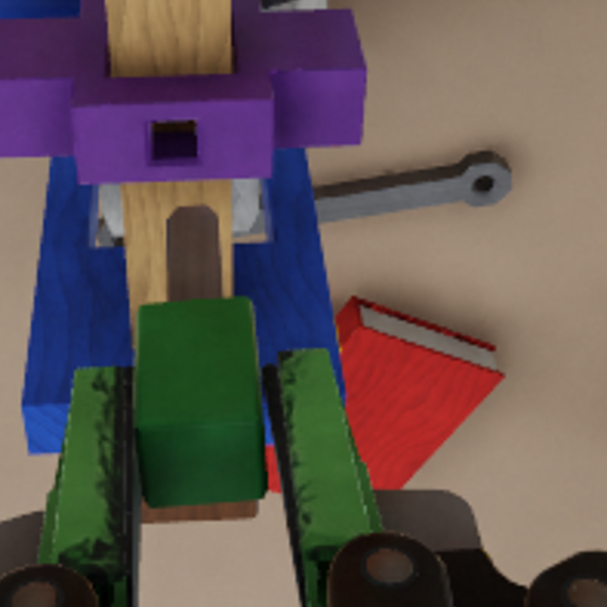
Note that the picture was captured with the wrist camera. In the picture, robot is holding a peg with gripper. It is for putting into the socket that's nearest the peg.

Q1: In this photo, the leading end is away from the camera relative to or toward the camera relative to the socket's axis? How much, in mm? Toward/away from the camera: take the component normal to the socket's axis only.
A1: toward, 5.4 mm
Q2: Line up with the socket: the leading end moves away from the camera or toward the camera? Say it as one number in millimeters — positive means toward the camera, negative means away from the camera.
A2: -5.4
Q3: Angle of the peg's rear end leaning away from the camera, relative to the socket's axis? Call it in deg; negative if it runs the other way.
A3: -4
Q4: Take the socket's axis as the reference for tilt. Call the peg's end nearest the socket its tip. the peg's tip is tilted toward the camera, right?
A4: no
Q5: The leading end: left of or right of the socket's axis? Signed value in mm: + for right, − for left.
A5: 3.0
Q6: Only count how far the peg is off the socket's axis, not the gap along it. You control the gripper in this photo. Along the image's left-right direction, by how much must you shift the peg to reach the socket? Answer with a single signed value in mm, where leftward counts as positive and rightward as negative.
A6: +3.0 mm
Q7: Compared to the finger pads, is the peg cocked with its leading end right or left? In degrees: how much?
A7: 0 degrees
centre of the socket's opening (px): (173, 143)
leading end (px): (193, 217)
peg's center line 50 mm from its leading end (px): (202, 456)
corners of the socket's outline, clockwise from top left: (146, 123), (199, 121), (200, 162), (149, 164)
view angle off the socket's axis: 37 degrees
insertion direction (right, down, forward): [-0.05, -0.61, 0.79]
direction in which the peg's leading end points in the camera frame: [-0.05, -0.55, 0.83]
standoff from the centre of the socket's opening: 27.3 mm
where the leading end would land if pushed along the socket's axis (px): (189, 118)
